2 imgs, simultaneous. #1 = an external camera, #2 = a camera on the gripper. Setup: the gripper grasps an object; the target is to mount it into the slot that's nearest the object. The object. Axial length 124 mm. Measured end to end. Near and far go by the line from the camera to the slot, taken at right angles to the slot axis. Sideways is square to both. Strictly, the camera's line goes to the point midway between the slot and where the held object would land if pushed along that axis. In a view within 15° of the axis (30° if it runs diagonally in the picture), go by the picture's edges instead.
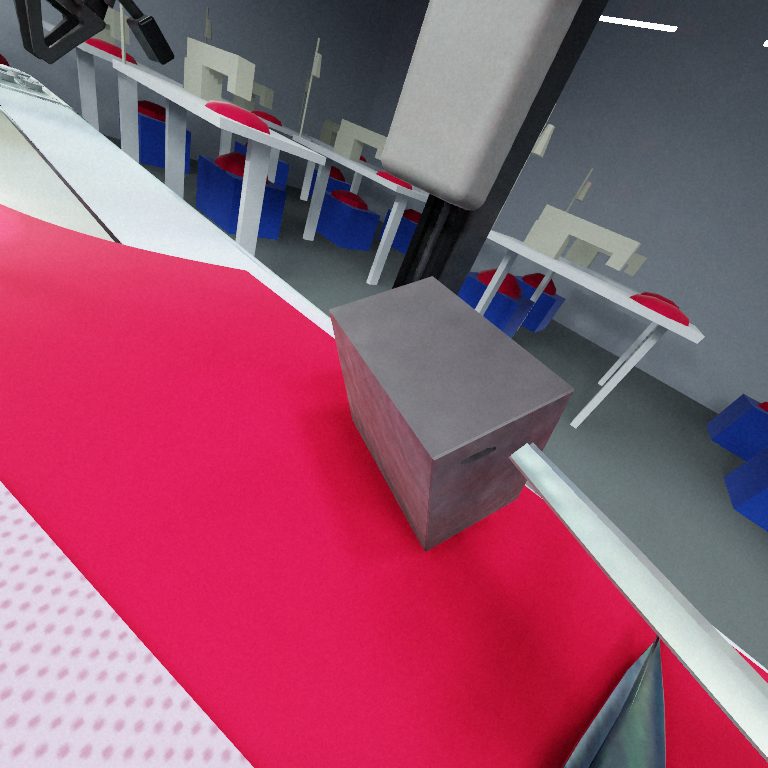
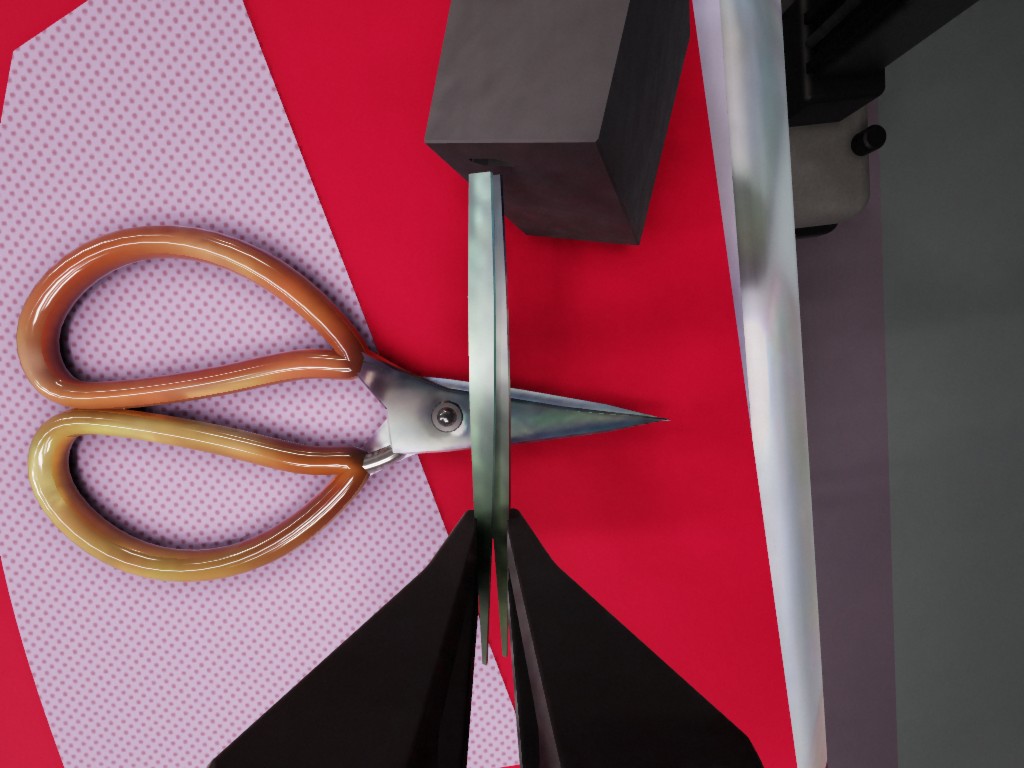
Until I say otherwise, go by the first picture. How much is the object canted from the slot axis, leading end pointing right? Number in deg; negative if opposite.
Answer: 0
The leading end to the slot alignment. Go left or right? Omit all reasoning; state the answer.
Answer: left
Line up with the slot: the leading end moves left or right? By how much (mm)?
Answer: 7.6 mm left
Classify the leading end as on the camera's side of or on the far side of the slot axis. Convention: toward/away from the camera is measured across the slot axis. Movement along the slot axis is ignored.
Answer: camera's side
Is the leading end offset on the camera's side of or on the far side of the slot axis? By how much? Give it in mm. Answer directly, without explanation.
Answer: 4.8 mm to the camera's side
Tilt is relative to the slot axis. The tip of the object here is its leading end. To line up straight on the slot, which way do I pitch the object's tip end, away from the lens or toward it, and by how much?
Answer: Away from the lens, 16°
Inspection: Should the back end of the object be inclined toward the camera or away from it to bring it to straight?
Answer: The back end should be inclined 16° toward the camera.
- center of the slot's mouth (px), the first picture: (478, 455)
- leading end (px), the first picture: (519, 448)
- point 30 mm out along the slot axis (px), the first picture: (586, 588)
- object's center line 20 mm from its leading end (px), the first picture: (599, 536)
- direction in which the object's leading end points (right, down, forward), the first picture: [-0.56, -0.72, 0.41]
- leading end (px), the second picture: (485, 173)
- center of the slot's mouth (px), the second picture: (491, 162)
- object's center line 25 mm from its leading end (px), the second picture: (487, 298)
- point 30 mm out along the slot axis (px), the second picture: (463, 295)
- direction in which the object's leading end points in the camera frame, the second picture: [-0.01, -0.97, -0.24]
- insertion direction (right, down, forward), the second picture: [0.22, -0.97, -0.08]
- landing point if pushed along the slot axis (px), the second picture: (491, 142)
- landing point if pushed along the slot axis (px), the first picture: (500, 427)
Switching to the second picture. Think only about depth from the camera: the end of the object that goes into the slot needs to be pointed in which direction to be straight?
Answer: Away from the camera
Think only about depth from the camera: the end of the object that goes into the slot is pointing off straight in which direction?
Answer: Toward the camera
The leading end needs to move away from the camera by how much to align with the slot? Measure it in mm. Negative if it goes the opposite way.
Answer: 9.0
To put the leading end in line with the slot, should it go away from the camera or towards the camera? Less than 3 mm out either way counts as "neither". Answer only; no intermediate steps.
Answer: away
